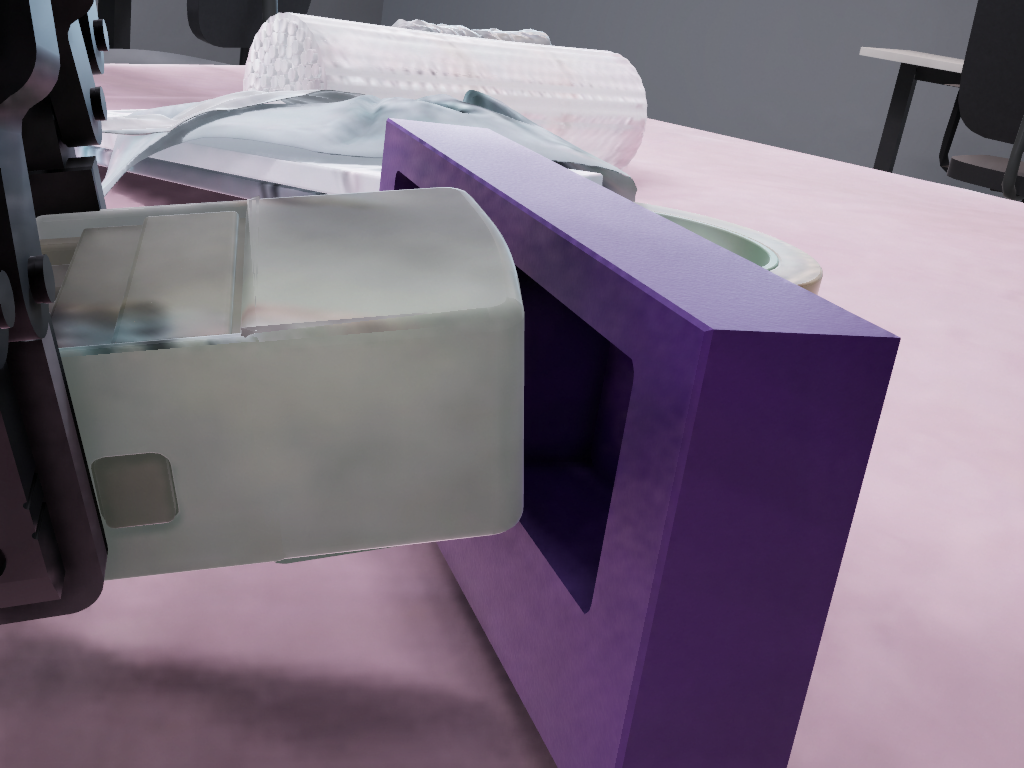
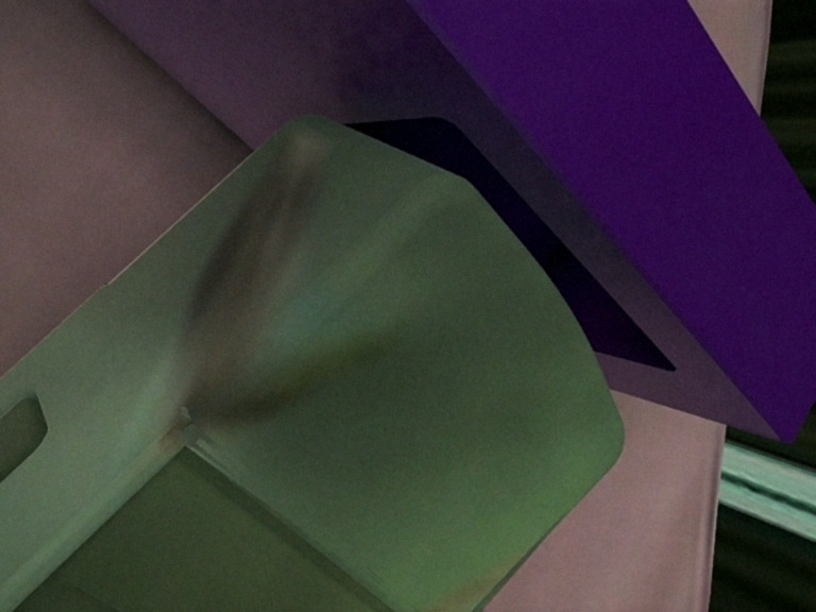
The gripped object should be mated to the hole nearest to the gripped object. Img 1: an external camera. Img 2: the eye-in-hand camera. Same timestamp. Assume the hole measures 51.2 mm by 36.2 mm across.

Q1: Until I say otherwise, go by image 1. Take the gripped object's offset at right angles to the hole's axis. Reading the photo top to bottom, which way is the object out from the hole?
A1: Toward the top
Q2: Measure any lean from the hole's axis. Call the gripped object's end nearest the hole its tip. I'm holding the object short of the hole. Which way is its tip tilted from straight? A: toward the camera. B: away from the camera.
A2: A
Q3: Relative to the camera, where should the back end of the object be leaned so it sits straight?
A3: Toward the camera
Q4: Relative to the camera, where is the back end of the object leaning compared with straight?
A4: Away from the camera
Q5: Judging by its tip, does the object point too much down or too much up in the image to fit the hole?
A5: up
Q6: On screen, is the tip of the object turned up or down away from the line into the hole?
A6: up
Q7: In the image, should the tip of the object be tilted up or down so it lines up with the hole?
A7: down
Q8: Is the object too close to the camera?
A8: No.
